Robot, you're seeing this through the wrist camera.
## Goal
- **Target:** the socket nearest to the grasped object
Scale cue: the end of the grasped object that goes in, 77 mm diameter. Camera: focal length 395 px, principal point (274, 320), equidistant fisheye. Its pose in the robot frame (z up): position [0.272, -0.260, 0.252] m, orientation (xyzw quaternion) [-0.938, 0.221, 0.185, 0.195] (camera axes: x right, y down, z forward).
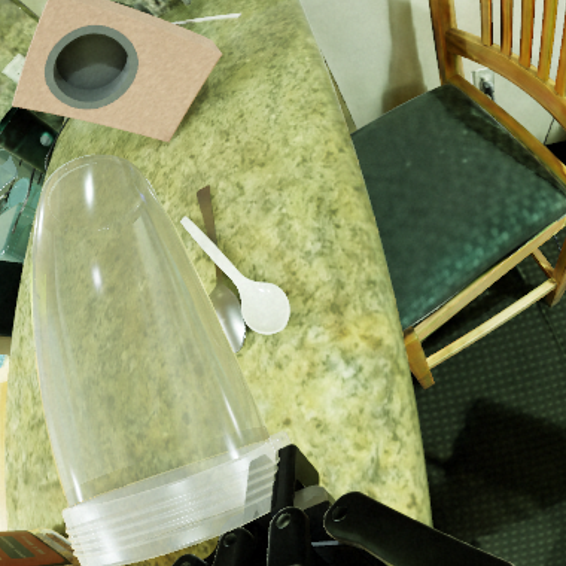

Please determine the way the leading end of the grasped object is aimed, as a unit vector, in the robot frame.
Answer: [0.01, 0.99, 0.14]

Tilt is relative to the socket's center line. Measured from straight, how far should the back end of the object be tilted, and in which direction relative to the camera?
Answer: 6°, toward the camera

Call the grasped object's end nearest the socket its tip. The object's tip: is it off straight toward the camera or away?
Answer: Toward, by 6°.

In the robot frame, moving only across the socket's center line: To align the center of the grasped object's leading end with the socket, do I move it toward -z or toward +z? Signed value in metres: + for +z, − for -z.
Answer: -0.003

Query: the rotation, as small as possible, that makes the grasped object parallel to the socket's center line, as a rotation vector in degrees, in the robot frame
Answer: [-8, 0, 1]

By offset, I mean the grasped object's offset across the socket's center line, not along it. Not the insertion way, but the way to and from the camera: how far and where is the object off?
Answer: 4 mm too close to the camera

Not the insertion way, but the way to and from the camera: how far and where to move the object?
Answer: 4 mm farther from the camera

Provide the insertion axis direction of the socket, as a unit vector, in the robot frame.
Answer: [0.00, 1.00, 0.00]

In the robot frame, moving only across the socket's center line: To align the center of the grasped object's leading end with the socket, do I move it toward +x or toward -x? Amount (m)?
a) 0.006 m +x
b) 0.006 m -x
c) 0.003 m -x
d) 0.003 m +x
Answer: c

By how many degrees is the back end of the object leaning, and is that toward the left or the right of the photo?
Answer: 5°, toward the right.

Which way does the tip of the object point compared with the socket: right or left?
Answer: Left
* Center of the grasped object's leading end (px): (92, 194)
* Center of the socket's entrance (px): (91, 69)
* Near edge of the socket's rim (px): (93, 33)
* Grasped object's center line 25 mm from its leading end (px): (98, 224)
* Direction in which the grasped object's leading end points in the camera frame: [-0.39, -0.86, 0.32]
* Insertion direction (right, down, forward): [-0.34, -0.83, 0.45]
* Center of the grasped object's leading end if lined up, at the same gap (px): (93, 199)
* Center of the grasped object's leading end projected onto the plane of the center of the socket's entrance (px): (91, 65)
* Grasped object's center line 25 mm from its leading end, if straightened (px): (94, 222)
